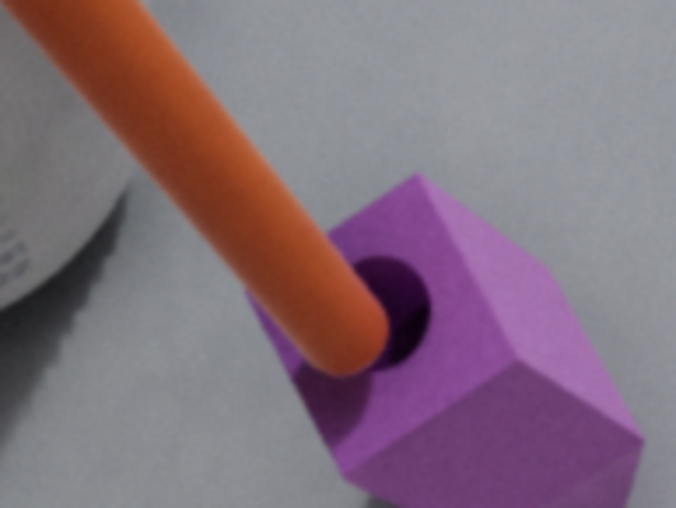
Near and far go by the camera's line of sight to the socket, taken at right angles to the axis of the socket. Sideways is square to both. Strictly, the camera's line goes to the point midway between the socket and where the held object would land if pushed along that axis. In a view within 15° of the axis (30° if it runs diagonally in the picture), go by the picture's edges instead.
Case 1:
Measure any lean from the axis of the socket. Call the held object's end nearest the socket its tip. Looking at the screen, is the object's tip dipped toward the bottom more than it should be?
Yes
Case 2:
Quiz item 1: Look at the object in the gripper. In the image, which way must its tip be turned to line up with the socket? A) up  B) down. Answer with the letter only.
A
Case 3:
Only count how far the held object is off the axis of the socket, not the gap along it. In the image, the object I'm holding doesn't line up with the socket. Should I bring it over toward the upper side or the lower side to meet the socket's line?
upper
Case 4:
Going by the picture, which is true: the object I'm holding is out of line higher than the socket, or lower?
lower
